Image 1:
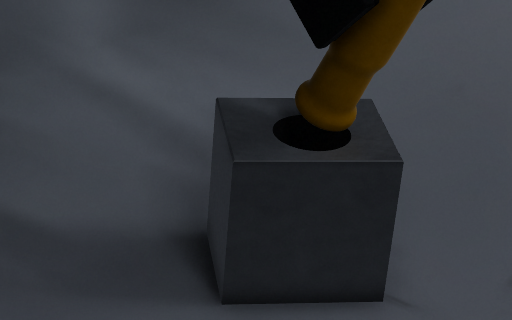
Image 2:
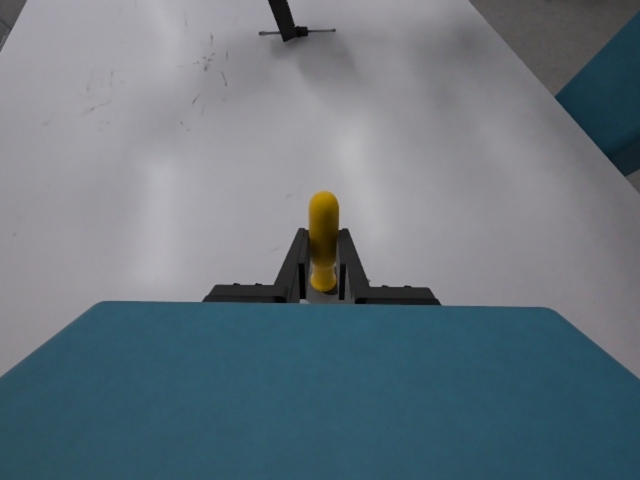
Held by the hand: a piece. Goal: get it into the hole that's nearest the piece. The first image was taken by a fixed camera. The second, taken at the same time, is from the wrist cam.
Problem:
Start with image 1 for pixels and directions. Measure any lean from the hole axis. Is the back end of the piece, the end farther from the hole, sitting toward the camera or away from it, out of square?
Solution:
Toward the camera
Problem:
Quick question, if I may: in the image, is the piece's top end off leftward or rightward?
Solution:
It is off 19° rightward.
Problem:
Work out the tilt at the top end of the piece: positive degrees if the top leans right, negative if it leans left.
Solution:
+19°
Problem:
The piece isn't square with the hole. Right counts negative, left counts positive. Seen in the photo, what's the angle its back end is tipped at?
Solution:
-19°
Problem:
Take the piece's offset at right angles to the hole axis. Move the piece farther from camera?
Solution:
No
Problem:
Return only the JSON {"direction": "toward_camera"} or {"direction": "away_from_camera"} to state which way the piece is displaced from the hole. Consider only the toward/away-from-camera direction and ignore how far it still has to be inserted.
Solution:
{"direction": "away_from_camera"}
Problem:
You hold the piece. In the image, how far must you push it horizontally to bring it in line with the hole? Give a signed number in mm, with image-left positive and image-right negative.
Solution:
+2 mm
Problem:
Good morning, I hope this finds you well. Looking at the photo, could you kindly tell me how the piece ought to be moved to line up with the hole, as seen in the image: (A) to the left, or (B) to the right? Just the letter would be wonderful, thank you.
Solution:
A
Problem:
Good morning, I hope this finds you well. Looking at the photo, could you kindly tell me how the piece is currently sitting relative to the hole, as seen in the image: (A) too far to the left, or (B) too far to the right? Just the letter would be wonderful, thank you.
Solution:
B
